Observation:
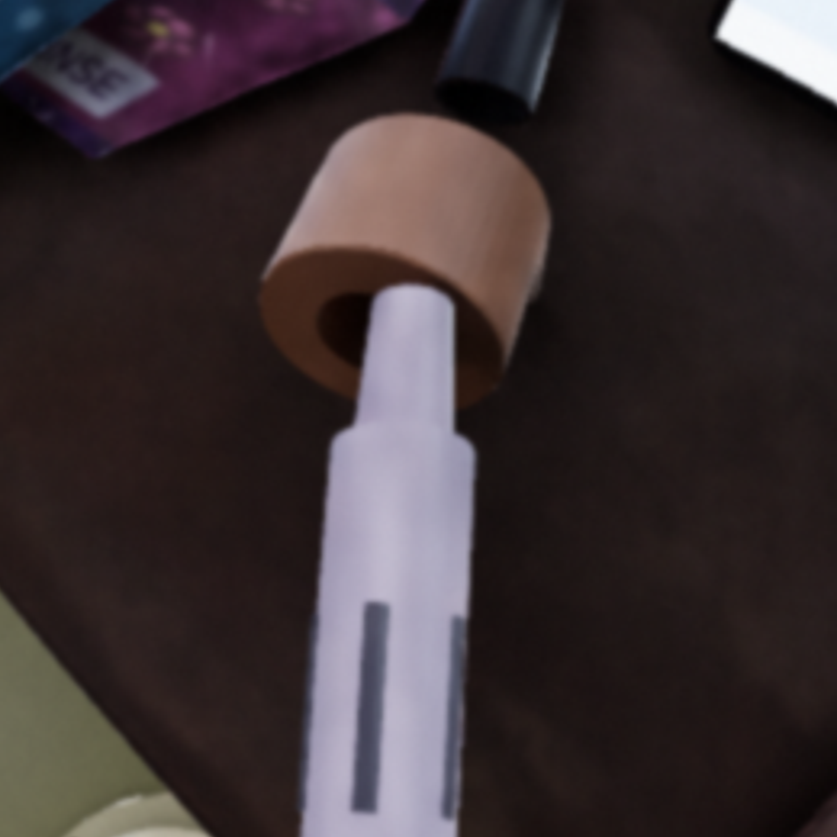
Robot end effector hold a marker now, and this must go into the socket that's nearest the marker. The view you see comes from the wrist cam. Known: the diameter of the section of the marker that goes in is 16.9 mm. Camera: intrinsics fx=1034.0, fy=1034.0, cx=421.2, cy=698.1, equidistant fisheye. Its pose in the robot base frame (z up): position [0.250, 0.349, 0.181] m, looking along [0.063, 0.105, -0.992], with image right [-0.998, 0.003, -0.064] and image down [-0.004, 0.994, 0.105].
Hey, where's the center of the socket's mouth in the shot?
(378, 337)

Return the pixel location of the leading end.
(413, 305)

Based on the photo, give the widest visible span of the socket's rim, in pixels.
134

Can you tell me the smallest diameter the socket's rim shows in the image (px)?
77

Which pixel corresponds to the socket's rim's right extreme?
(441, 361)

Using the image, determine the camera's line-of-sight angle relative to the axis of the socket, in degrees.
54

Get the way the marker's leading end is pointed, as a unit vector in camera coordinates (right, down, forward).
[0.06, -0.99, 0.15]

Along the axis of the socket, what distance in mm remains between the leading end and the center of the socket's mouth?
1.8 mm

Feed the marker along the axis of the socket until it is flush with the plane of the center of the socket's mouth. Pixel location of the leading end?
(417, 295)

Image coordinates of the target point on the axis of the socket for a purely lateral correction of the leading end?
(374, 347)

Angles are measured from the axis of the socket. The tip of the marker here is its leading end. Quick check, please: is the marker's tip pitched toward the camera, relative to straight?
Yes

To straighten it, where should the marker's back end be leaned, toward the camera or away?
It should be leaned toward the camera.

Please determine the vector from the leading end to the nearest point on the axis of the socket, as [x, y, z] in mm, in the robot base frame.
[5.9, 3.0, -10.0]

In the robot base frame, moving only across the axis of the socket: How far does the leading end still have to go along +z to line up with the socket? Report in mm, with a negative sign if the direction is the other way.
-10.0

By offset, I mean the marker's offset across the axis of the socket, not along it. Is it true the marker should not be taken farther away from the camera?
No
